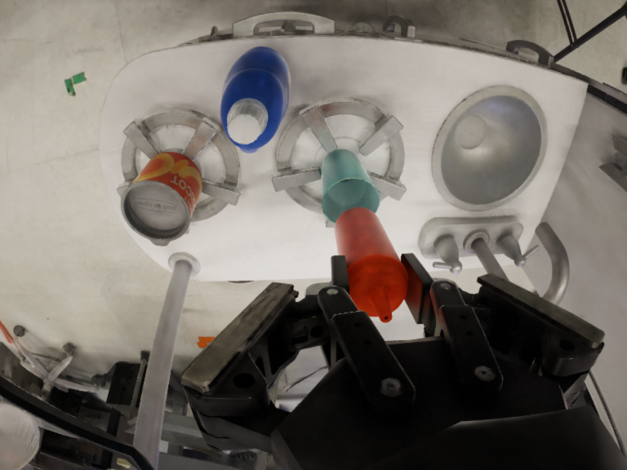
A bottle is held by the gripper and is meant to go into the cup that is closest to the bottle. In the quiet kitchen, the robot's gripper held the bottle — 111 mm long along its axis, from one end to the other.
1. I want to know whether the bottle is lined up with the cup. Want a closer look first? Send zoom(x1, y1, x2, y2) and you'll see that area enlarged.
zoom(170, 130, 480, 440)
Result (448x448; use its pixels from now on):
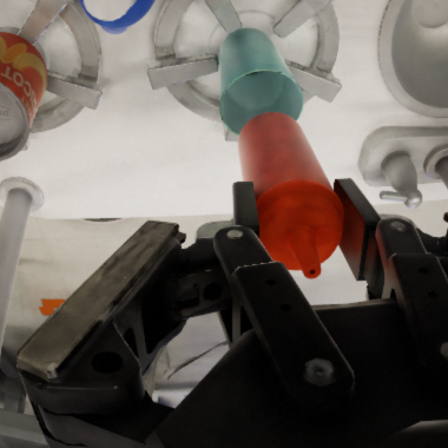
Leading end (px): [271, 143]
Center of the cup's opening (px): [261, 106]
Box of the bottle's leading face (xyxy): [237, 111, 304, 174]
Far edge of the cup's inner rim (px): [270, 137]
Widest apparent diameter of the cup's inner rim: 82 px
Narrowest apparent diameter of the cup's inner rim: 66 px
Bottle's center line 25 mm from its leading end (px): [277, 162]
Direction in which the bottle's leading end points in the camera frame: [0.01, -0.36, 0.93]
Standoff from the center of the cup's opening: 34.4 mm
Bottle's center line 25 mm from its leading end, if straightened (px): [280, 176]
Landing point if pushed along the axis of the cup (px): [261, 106]

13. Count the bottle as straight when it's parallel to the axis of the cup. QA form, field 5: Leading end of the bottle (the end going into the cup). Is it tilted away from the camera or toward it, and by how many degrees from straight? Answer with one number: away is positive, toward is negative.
19°

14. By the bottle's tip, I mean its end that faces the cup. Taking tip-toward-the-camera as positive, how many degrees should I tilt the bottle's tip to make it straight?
19 degrees
